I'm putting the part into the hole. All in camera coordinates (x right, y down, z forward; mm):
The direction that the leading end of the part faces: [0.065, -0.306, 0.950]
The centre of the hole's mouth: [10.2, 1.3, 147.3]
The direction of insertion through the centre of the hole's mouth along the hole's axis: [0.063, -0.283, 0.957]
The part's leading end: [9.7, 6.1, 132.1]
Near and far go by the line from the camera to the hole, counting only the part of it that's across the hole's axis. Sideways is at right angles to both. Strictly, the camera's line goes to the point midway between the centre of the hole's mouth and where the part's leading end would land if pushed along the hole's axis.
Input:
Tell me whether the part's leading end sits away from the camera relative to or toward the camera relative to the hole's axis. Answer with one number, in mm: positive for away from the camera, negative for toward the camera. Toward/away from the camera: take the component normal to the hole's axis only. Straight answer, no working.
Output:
0
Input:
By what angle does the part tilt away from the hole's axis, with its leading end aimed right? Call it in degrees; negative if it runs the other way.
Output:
0
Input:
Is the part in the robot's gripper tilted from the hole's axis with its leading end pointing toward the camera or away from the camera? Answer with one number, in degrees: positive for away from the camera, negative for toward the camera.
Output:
-1
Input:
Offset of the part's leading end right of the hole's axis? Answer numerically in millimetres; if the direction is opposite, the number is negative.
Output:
1
